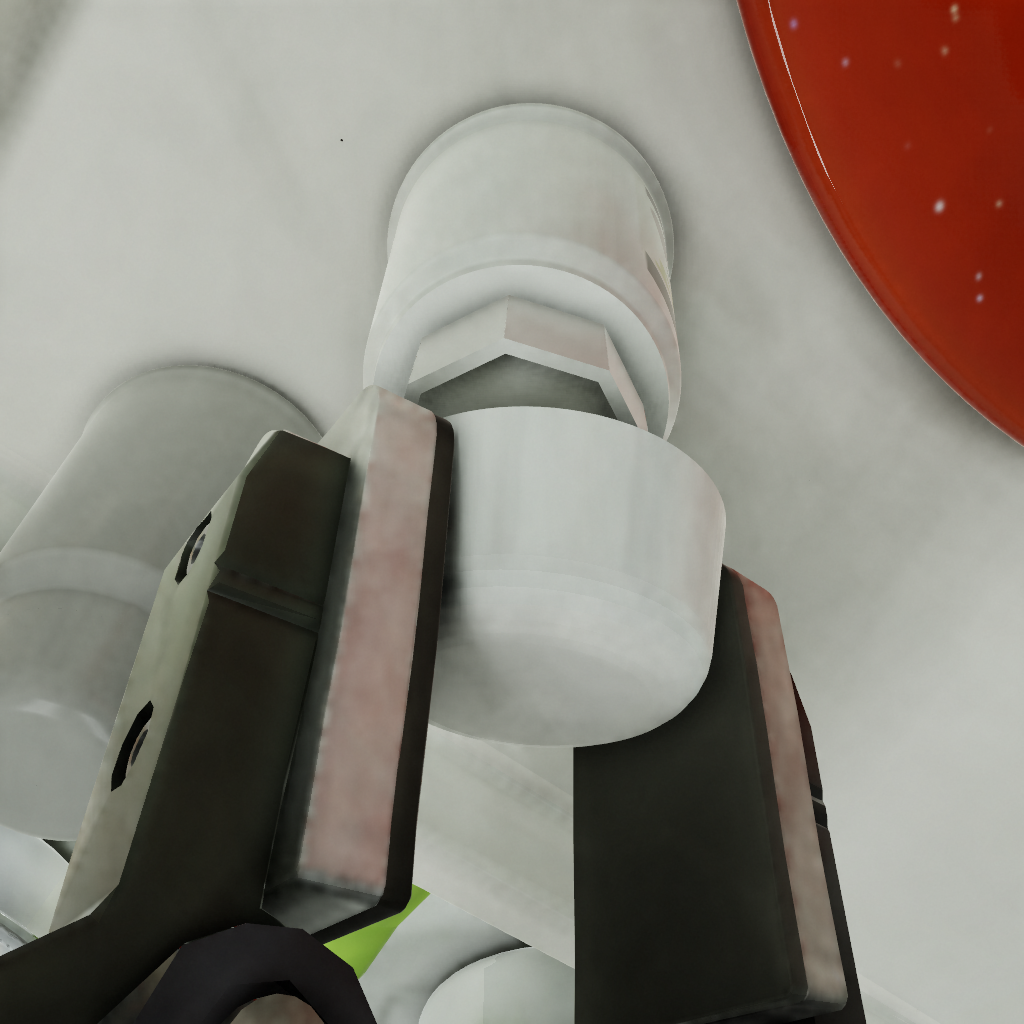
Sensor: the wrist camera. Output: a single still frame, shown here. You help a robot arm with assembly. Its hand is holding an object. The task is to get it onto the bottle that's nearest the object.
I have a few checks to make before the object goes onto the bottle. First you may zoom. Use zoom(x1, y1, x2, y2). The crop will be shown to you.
zoom(340, 280, 900, 840)
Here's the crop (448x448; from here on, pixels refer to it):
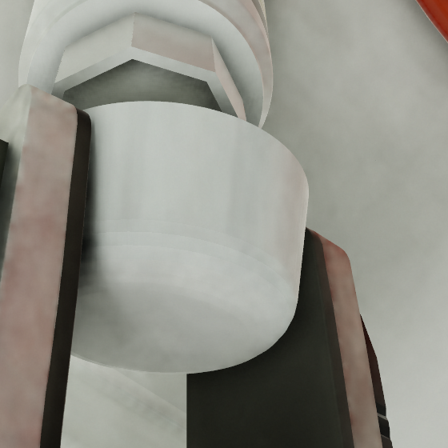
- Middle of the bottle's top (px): (141, 147)
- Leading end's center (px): (159, 197)
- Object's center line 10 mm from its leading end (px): (153, 277)
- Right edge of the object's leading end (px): (305, 208)
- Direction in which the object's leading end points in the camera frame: [0.09, -0.82, 0.56]
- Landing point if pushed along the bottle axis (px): (160, 149)
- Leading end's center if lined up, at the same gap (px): (138, 195)

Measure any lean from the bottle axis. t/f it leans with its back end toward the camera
false

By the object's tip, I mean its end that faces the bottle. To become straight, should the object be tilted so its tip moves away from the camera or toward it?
It should be tilted so its tip moves away from the camera.

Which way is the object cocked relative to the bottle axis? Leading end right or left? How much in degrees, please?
Right, 2 deg

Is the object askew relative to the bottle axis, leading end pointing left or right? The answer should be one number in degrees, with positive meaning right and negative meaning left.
2
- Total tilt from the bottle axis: 23 deg
